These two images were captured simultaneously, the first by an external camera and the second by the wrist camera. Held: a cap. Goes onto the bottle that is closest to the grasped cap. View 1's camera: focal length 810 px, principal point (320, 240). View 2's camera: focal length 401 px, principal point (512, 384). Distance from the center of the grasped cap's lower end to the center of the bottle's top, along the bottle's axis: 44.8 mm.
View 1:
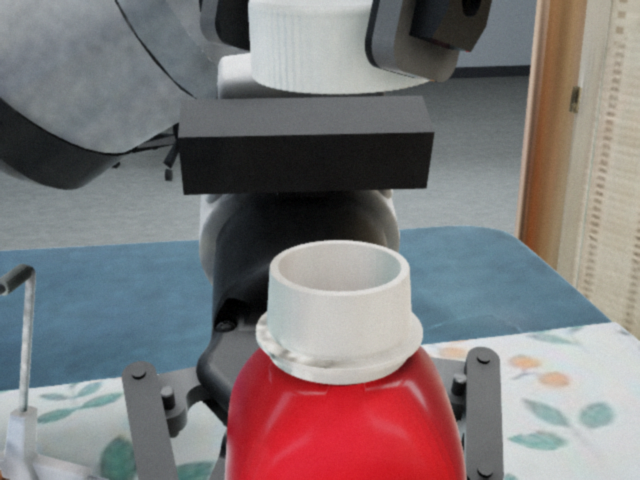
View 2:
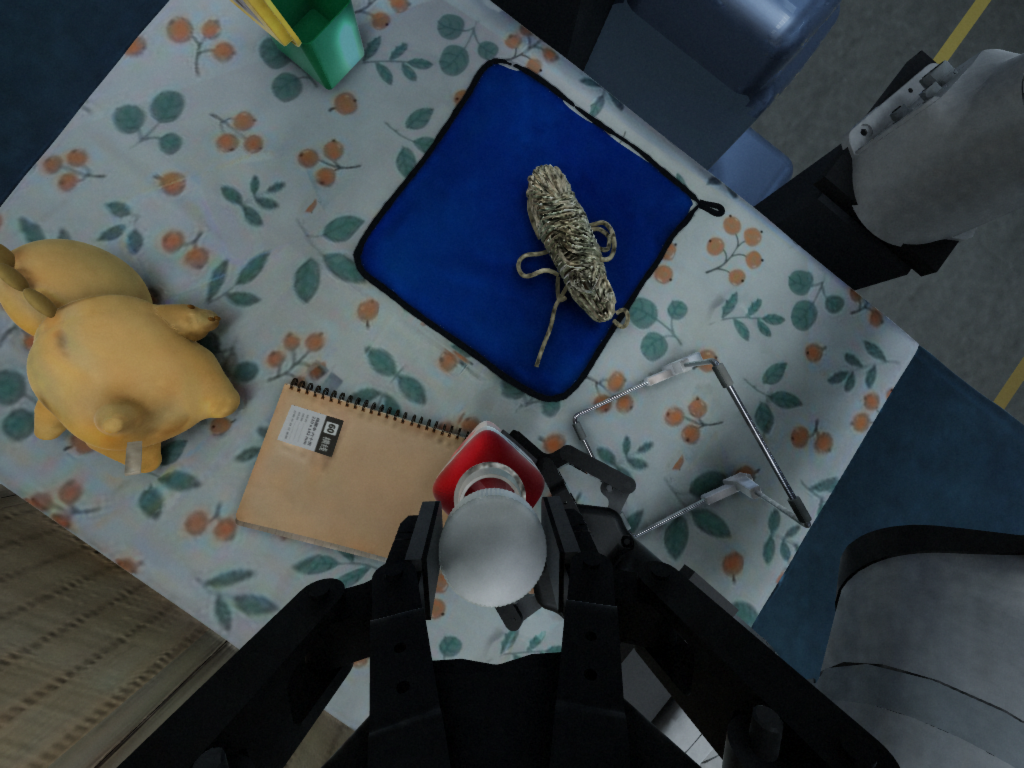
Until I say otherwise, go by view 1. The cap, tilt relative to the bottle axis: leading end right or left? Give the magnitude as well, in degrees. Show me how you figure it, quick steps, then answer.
Leading end at (345, 72)
10 mm back along its center line: (344, 25)
If it were straight, that would be at (345, 25)
The difference has a component of 1.2 px left
At about 4.68 px/mm, that's 1.2 / 4.68 = 0.3 mm
Its rear end leans asin(0.3 / 10) = 2° that way, so its leading end points right
So: 2° right

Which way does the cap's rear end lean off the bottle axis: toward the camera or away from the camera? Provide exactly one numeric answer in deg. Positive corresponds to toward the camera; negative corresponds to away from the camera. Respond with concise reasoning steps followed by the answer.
If it were straight, the cap would be seen about 81° from end-on
It's seen about 78° from end-on
Its rear end leans 81 - 78 = 3° toward the camera, so its leading end points away from the camera
So: 3

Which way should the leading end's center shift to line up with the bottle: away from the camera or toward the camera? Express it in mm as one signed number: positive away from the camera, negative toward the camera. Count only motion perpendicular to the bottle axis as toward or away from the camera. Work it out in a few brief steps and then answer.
View 1: leading end at (345, 72), bottle at (339, 264)
View 2: leading end at (492, 538), bottle at (490, 506)
Let g be the gap along the axis, d the offset away from view 1's camera, and s the offset to the right in view 1
s ≈ 1.0 mm
In view 1 it looks 42.0 mm out along the axis: 0.92 g + 0.38 d = 42.0
In view 2 it looks 12.8 mm out along the axis: 0.25 g + 0.77 d + 0.59 s = 12.8
Solving: g = 45.2 mm, d = 1.2 mm
So: -1.2

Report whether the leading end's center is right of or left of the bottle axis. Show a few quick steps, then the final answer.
Leading end at (345, 72), bottle at (339, 264)
Gap along the axis ≈ 44.8 mm
Pushed straight on, it lands at (343, 262)
Its miss has a component of 4.2 px right
Scale that way ≈ 4.22 px/mm
Offset = 4.2 / 4.22 = 1.0 mm
So: right

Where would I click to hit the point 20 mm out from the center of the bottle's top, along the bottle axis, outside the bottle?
(340, 183)

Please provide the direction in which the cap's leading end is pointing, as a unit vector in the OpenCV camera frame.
[0.03, 0.92, 0.40]

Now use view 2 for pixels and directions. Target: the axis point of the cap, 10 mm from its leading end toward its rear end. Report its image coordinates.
(492, 545)

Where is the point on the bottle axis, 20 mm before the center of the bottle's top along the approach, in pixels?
(491, 517)

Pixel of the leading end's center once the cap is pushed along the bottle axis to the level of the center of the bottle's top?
(490, 509)
